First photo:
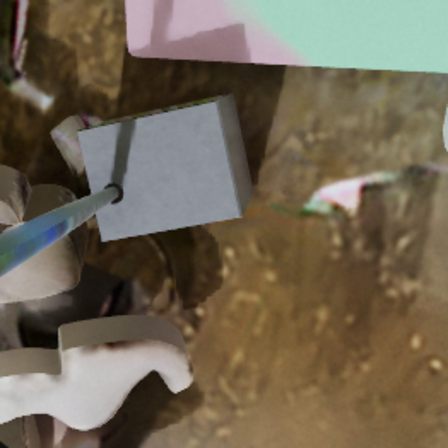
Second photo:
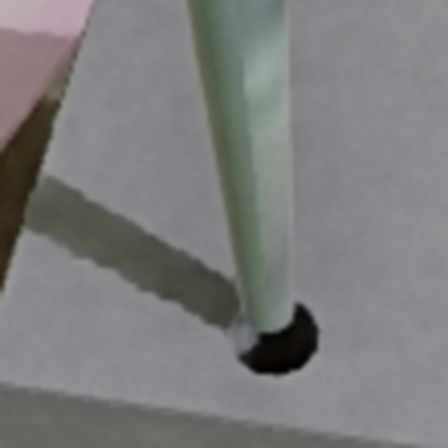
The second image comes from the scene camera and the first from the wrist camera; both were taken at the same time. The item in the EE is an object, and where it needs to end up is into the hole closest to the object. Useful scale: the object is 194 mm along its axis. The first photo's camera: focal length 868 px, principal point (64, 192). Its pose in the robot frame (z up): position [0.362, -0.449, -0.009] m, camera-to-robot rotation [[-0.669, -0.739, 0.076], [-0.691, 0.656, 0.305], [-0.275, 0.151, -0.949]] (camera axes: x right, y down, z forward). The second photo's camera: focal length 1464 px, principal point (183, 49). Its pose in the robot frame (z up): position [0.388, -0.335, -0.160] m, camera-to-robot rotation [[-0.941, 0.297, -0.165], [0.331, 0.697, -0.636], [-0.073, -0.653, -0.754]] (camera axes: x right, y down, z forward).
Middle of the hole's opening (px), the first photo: (113, 193)
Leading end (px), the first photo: (112, 193)
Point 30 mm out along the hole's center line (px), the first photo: (86, 211)
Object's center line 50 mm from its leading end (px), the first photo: (64, 222)
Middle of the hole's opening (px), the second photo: (273, 334)
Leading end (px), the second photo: (268, 309)
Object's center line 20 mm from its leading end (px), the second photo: (251, 121)
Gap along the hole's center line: 2.4 mm
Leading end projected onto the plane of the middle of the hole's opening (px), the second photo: (269, 327)
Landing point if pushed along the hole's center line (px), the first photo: (114, 191)

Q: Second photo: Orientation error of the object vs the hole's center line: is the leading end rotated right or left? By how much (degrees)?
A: Right, 1.0 degrees

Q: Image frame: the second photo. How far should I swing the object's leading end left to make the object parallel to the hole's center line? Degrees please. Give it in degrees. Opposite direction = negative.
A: 1.0

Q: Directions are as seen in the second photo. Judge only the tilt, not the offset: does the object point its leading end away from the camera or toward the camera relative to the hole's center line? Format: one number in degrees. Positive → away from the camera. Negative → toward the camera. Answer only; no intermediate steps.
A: -0.6

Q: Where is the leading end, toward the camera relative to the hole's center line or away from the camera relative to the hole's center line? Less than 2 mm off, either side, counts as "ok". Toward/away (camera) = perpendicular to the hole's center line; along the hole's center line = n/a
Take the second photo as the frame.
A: ok

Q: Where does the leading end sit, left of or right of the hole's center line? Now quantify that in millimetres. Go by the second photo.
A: Left, 0.3 mm

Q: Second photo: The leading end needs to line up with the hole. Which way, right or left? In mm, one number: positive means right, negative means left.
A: 0.3
